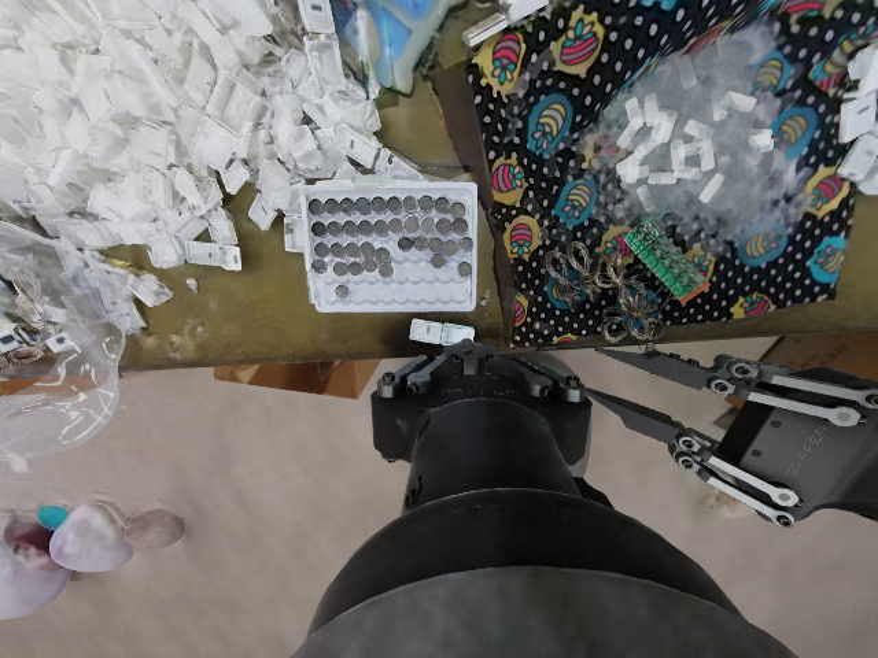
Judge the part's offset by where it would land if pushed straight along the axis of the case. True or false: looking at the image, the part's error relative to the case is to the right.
True
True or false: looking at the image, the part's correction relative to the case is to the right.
False
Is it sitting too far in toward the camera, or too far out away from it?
Too far out away from it
